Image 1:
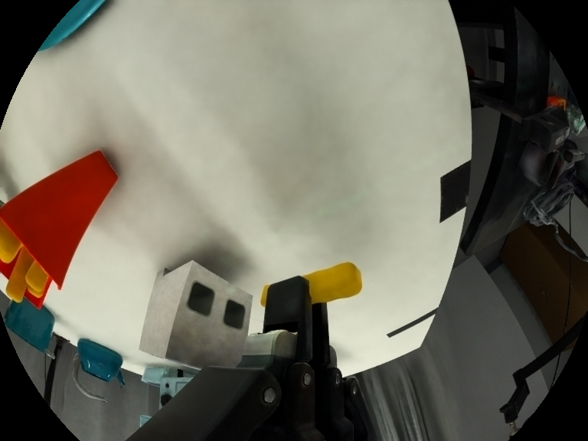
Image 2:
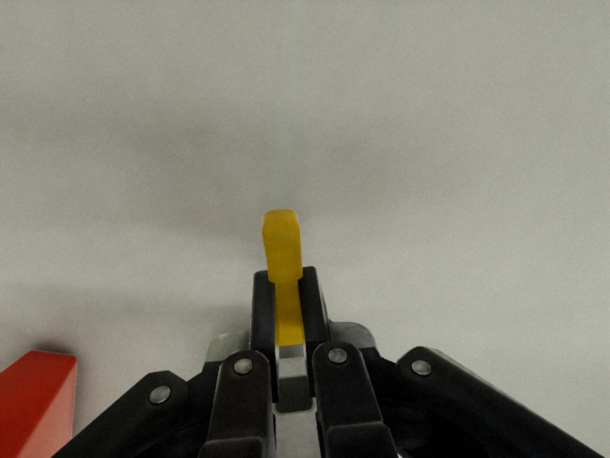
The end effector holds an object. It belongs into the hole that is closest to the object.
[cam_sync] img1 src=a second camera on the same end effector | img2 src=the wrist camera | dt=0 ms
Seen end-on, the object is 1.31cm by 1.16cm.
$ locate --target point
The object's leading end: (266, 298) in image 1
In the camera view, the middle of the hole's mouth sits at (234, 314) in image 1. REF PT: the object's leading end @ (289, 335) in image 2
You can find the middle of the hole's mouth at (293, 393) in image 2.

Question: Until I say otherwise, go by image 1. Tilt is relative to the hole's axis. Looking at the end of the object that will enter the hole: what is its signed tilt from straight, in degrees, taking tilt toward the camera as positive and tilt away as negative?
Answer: -2°

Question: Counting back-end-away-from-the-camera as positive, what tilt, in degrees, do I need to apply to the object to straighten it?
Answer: 2 degrees

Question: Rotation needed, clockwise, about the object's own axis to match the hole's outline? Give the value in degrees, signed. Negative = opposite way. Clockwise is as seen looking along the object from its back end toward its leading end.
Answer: -2

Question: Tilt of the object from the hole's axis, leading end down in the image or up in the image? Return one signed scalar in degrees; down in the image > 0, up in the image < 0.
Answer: -2

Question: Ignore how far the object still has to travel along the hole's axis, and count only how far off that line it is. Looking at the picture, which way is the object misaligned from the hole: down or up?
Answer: Up

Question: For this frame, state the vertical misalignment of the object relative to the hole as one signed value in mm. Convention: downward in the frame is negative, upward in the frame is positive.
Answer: +5.4 mm

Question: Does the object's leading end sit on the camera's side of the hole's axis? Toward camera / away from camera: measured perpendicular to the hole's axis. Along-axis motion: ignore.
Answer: no

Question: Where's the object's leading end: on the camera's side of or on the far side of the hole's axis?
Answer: far side

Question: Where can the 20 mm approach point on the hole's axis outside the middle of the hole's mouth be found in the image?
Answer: (258, 310)

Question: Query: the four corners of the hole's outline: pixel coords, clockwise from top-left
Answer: (227, 298), (245, 306), (241, 330), (223, 323)

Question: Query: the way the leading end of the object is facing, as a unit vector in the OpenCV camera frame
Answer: [-0.80, 0.36, 0.48]

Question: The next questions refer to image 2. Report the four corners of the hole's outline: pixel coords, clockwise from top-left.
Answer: (274, 378), (309, 375), (314, 410), (275, 414)

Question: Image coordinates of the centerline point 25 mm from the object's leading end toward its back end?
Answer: (285, 284)

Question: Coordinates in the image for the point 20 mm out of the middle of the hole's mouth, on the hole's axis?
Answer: (291, 357)

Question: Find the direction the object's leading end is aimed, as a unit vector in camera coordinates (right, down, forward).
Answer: [0.04, 0.84, 0.54]

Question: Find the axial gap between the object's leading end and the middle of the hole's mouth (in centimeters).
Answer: 2.49

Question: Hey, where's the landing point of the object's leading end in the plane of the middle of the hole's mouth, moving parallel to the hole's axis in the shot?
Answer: (292, 380)

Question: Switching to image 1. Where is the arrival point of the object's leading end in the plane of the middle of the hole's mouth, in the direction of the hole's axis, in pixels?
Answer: (236, 305)

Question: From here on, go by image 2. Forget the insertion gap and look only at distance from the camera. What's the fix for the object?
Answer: Move it toward the camera.

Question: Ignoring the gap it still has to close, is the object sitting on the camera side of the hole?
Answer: No
